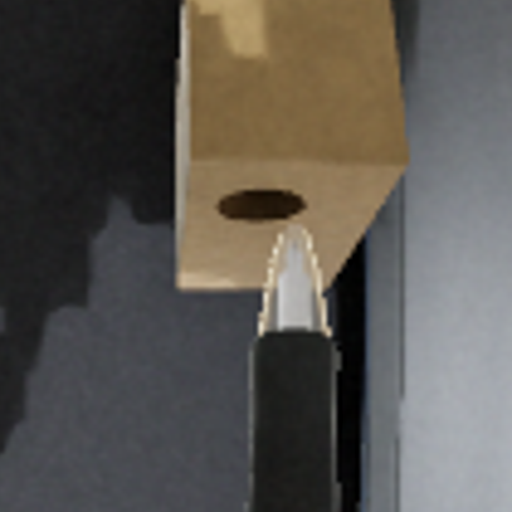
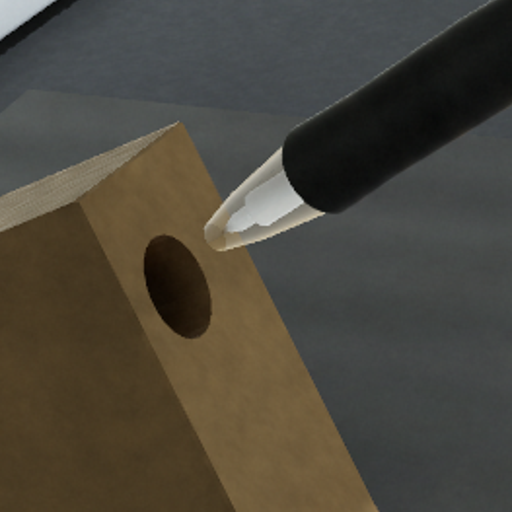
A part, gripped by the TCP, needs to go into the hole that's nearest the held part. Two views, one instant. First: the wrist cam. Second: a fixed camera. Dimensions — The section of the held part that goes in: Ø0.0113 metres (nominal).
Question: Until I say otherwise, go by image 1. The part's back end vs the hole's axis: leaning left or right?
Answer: left

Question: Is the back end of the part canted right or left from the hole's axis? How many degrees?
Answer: 2 deg left

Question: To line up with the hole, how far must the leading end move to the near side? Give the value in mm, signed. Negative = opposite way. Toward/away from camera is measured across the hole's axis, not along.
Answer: -2.5

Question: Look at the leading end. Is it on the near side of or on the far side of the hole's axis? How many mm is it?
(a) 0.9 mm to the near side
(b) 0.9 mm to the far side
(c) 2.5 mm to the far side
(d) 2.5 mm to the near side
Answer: d

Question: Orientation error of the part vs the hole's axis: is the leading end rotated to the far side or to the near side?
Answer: far side

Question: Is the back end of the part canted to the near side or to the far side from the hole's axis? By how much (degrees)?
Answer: 10 deg to the near side

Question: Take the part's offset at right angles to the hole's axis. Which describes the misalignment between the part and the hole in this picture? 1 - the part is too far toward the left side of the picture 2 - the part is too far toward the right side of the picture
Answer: 2

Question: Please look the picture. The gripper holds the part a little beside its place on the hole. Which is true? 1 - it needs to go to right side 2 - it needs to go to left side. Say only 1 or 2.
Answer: 2

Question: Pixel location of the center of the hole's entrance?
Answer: (261, 206)

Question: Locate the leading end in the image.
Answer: (293, 231)

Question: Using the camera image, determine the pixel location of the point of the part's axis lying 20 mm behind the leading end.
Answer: (294, 364)

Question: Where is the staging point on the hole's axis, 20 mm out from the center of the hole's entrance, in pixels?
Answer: (266, 340)

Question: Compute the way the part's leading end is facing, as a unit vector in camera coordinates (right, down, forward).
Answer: [0.03, -0.97, 0.25]

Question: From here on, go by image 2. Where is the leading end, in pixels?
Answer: (214, 237)

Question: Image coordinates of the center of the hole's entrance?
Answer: (177, 286)

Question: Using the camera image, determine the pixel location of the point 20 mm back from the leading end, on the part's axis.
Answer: (332, 161)

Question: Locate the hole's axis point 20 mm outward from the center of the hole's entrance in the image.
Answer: (313, 232)

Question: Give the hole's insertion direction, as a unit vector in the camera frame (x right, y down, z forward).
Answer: [-0.79, 0.30, 0.53]

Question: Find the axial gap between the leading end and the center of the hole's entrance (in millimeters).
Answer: 5.1

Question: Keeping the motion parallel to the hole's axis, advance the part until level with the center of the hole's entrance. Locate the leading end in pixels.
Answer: (180, 251)

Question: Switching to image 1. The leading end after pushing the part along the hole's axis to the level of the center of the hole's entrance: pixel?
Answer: (292, 198)

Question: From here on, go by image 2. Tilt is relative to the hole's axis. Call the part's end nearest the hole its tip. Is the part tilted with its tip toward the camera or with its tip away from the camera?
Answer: It's tilted 5° with its tip away from the camera.

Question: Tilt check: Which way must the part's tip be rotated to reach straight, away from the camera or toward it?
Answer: The tip must be rotated 5° toward the camera.
